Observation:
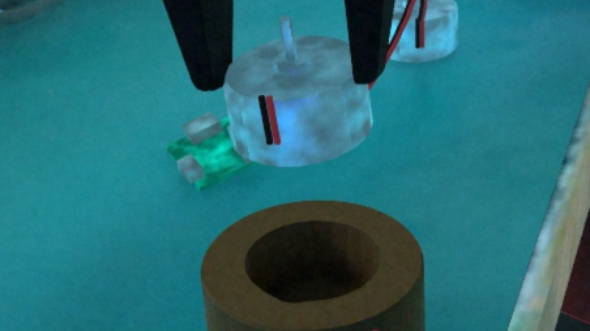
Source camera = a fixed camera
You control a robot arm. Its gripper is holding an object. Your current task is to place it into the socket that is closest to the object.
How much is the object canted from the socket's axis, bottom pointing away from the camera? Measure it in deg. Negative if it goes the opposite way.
0
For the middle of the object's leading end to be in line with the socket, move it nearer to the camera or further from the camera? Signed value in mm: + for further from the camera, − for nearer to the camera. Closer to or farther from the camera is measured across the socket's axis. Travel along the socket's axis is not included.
0.3
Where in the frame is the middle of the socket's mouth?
(311, 260)
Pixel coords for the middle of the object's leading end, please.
(302, 128)
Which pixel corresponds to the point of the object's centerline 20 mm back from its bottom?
(285, 23)
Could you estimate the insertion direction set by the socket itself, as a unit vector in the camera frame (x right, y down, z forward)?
[0.06, 0.88, 0.46]
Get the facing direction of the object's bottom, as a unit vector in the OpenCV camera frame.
[0.14, 0.87, 0.47]
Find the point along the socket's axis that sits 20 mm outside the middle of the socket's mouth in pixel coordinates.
(304, 165)
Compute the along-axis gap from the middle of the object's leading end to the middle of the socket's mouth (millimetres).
27.6 mm
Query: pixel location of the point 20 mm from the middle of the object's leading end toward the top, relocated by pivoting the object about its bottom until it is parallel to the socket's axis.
(295, 22)
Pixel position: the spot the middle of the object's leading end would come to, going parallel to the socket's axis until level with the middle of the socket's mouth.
(311, 261)
